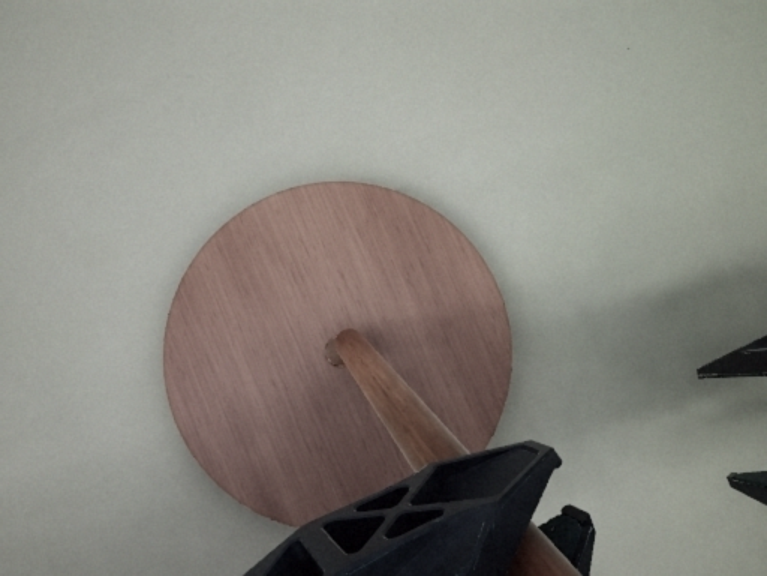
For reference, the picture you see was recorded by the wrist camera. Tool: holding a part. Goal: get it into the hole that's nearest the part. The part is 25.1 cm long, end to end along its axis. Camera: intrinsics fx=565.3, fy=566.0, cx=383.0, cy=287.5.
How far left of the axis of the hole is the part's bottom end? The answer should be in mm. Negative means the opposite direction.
-3.3

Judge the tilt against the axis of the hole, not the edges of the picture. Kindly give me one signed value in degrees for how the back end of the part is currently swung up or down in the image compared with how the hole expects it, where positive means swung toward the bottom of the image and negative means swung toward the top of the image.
+14°

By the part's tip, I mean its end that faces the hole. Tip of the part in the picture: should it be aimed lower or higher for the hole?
lower

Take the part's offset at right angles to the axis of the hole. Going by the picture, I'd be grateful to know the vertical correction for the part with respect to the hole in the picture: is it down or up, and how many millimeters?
Down, 3.5 mm

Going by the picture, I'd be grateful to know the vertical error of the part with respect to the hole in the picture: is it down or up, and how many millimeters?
Up, 3.5 mm

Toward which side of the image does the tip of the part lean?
Left

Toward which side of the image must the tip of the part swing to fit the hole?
Right
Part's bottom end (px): (348, 342)
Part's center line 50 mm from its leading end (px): (376, 379)
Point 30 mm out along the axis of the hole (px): (339, 352)
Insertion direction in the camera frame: [-0.06, 0.10, 0.99]
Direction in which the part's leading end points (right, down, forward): [-0.24, -0.14, 0.96]
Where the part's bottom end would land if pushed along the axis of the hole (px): (348, 342)
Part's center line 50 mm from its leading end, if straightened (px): (349, 341)
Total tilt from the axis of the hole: 17 deg
